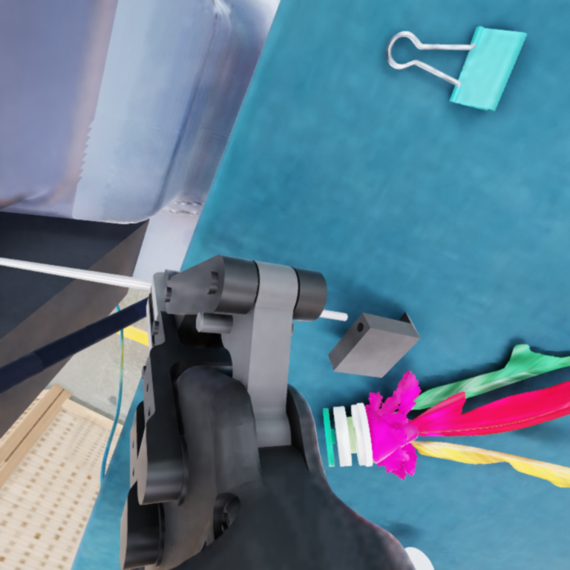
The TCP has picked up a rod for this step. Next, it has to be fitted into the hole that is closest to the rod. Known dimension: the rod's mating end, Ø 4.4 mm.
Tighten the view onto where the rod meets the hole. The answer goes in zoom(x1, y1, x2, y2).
zoom(300, 270, 400, 370)
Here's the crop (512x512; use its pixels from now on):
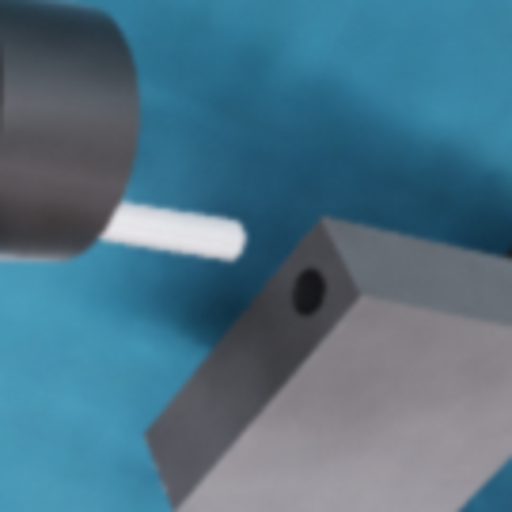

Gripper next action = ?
Swing the rod's back end 2° toward the top of the picture and 4° to the near side, pivoting on its leading end. Shift the rod 3.9 mm toward the bottom of the picture and 6.7 mm to the near side. Then guide it straight in.

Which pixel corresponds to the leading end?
(236, 241)

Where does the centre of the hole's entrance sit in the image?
(308, 291)

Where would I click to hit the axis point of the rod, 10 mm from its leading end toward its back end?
(159, 228)

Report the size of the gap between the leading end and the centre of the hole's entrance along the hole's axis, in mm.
5.9

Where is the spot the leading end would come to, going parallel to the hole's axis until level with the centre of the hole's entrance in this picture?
(277, 249)

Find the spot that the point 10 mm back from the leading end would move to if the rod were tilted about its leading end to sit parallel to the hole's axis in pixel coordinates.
(164, 225)

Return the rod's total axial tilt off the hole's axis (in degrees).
5
